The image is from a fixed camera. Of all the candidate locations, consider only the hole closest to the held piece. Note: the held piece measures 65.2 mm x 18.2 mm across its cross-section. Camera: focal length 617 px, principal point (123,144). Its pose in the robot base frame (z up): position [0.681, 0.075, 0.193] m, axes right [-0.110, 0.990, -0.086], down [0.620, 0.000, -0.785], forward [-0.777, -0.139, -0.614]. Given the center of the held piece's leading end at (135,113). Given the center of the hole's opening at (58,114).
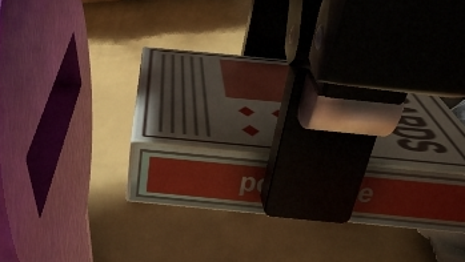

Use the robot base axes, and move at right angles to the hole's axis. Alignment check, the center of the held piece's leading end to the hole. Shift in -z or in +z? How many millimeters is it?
0 mm
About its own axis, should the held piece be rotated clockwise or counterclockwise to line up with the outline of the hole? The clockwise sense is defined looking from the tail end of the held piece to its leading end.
counterclockwise
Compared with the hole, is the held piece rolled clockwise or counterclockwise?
clockwise
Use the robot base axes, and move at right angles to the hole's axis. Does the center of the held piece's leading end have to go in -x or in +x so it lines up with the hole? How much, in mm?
0 mm
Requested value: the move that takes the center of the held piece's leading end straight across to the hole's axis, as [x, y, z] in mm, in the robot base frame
[-0.1, 0.0, -0.2]
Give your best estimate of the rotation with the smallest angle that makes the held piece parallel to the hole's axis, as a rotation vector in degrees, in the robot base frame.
[8, 0, -2]
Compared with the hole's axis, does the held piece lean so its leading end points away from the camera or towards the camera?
towards
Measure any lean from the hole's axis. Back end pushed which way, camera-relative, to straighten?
Toward the camera.
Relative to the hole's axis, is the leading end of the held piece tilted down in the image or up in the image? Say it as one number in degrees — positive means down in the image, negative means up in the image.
-6
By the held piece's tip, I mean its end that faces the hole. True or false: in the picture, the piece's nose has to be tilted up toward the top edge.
False
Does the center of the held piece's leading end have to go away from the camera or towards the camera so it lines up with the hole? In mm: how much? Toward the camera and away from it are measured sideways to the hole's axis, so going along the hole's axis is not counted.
0 mm
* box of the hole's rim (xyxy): [25, 30, 81, 220]
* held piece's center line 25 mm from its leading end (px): (220,121)
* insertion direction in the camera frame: [-0.99, 0.00, 0.14]
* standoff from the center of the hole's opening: 23 mm
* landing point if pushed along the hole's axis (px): (58,114)
